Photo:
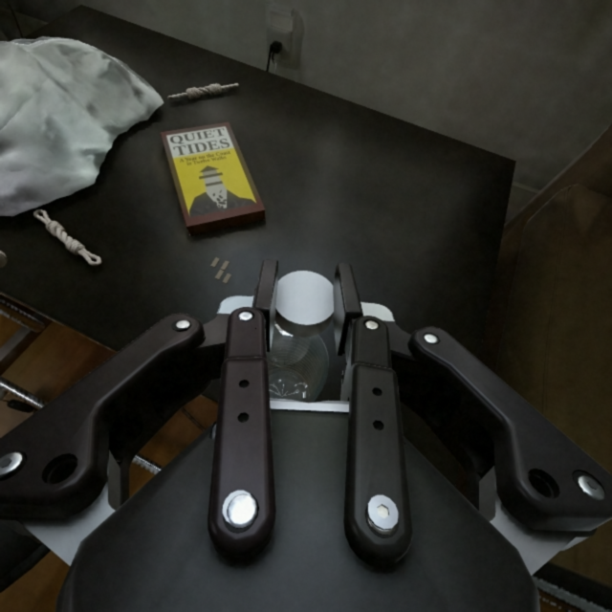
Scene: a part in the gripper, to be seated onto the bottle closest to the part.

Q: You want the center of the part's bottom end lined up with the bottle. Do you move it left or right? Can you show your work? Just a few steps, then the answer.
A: Bottom at (302, 309), bottle at (286, 337)
Gap along the axis ≈ 17.2 mm
Pushed straight on, it lands at (300, 323)
Its miss has a component of 12.2 px right
Scale that way ≈ 1.88 px/mm
Offset = 12.2 / 1.88 = 6.5 mm
Answer: left
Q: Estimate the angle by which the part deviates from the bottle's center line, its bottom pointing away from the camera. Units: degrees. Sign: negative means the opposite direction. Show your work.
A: Bottom at (302, 309)
10 mm back along its center line: (304, 298)
If it were straight, that would be at (304, 300)
The difference has a component of 2.2 px away from the camera
At about 1.93 px/mm, that's 2.2 / 1.93 = 1.1 mm
Its back end leans asin(1.1 / 10) = 6° that way, so its bottom points towards the camera
Answer: -6
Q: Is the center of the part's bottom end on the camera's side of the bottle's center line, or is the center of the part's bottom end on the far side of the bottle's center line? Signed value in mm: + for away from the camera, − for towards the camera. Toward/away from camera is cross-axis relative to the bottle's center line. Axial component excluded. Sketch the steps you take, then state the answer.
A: Bottom at (302, 309), bottle at (286, 337)
Gap along the axis ≈ 17.2 mm
Pushed straight on, it lands at (300, 323)
Its miss has a component of 15.3 px away from the camera
Scale that way ≈ 1.76 px/mm
Offset = 15.3 / 1.76 = 8.7 mm
Answer: 8.7
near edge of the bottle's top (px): (283, 360)
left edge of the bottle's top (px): (262, 334)
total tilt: 7°
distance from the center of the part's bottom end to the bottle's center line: 10.9 mm
